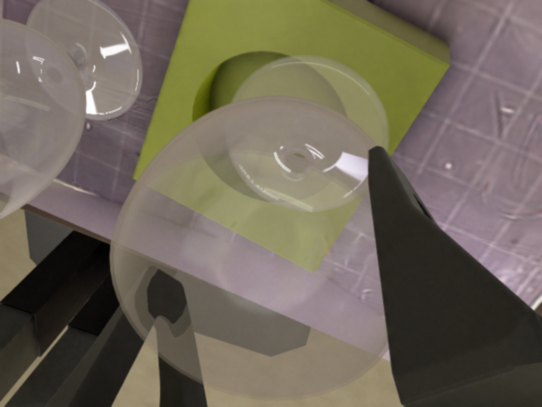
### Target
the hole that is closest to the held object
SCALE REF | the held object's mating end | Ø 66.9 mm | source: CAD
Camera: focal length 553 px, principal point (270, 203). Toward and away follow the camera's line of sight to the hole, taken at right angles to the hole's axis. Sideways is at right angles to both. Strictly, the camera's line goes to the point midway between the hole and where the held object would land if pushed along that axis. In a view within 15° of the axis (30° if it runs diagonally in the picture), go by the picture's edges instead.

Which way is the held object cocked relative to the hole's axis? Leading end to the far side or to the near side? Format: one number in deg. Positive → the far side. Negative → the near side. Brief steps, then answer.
If it were straight, the held object would be seen about 27° from end-on
It's seen about 21° from end-on
Its rear end leans 27 - 21 = 6° to the near side, so its leading end points to the far side
=> 6

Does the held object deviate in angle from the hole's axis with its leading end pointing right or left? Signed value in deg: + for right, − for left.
-3

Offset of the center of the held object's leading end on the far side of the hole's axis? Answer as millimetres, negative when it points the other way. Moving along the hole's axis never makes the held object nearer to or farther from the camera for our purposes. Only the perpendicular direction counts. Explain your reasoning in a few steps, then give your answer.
Leading end at (305, 137), hole at (268, 132)
Gap along the axis ≈ 15.7 mm
Pushed straight in, it lands at (313, 122)
Its miss has a component of 31.3 px to the near side
Scale that way ≈ 2.06 px/mm
Offset = 31.3 / 2.06 = 15.2 mm
=> -15.2

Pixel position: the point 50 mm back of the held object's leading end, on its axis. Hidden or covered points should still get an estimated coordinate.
(287, 190)

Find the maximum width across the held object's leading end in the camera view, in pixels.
164 px

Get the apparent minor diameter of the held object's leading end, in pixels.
155 px

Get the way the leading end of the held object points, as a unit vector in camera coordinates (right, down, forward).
[0.17, -0.45, 0.88]

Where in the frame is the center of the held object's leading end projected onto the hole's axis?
(258, 147)
